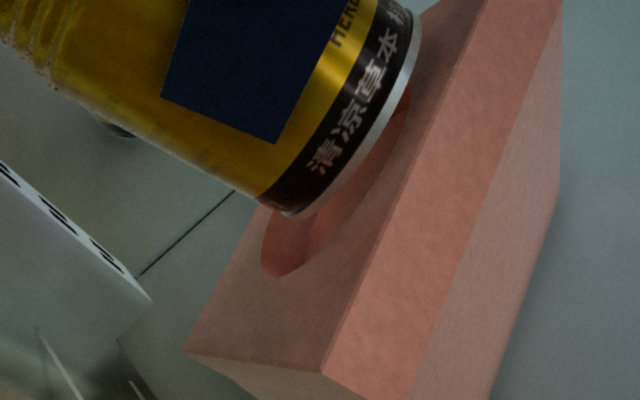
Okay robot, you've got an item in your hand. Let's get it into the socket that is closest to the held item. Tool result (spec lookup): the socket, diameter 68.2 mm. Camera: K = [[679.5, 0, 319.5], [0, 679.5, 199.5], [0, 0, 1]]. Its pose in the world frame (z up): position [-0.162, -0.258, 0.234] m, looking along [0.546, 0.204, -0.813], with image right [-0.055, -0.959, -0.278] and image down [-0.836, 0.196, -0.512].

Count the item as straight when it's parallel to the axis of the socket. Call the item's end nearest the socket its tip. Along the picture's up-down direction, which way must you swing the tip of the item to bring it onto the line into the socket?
Downward

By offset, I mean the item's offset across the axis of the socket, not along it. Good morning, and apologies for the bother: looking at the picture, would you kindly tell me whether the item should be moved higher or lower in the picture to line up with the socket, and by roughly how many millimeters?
Lower, by 15.4 mm

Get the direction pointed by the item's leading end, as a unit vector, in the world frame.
[-0.29, -0.65, -0.70]

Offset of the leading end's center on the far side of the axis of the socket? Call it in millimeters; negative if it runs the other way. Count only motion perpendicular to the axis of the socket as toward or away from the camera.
-1.2

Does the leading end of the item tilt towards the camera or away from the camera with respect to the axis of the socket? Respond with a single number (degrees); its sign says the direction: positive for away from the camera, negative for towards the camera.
-1.1

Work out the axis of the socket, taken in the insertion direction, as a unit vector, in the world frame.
[-0.32, -0.60, -0.74]

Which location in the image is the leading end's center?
(349, 117)

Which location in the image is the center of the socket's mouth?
(330, 171)

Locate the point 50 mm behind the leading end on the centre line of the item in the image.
(188, 18)

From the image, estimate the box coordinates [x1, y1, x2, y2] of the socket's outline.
[260, 71, 410, 277]

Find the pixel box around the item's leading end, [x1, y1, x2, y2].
[287, 13, 422, 221]

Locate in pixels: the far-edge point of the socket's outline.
(307, 150)

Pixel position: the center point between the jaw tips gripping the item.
(253, 32)

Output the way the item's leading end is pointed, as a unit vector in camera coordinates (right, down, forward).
[0.84, 0.47, 0.28]

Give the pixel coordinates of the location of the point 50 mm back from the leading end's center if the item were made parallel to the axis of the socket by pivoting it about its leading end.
(195, 6)

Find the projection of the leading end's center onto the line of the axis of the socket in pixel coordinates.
(316, 161)

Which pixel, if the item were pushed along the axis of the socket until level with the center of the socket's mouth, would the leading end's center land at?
(362, 127)
